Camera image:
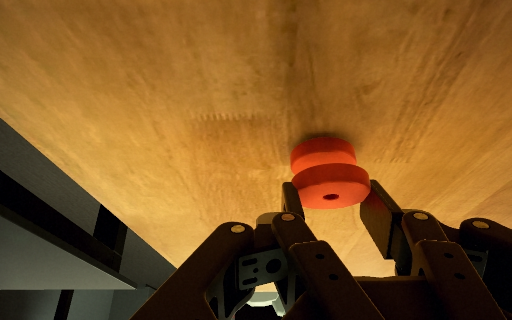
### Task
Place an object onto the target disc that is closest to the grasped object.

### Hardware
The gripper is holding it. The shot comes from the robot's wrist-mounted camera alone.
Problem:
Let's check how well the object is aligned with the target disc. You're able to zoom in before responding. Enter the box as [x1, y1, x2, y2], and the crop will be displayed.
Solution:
[210, 50, 400, 240]
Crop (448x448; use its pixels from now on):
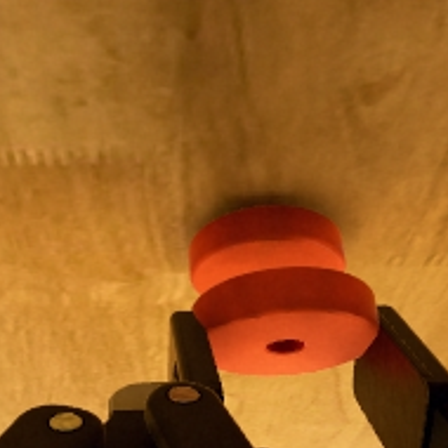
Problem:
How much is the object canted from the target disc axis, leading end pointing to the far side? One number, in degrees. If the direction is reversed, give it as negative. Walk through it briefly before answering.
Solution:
If it were straight, the object would be seen about 64° from end-on
It's seen about 66° from end-on
Its back end leans 66 - 64 = 2° to the far side, so its leading end points to the near side
=> -2
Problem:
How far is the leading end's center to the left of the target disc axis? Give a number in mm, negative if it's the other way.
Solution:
-2.2
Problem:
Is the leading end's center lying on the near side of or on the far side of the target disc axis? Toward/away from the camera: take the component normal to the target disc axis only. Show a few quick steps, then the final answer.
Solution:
Leading end at (280, 304), target disc at (267, 278)
Gap along the axis ≈ 18.1 mm
Pushed straight on, it lands at (271, 231)
Its miss has a component of 46.4 px to the near side
Scale that way ≈ 2.12 px/mm
Offset = 46.4 / 2.12 = 21.9 mm
=> Near side
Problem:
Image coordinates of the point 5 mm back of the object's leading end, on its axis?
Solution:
(283, 326)
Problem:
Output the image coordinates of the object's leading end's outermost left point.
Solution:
(191, 313)
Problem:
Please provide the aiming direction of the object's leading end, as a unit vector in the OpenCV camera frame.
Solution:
[-0.01, -0.89, 0.46]
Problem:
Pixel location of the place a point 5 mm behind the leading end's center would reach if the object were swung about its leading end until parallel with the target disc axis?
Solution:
(283, 326)
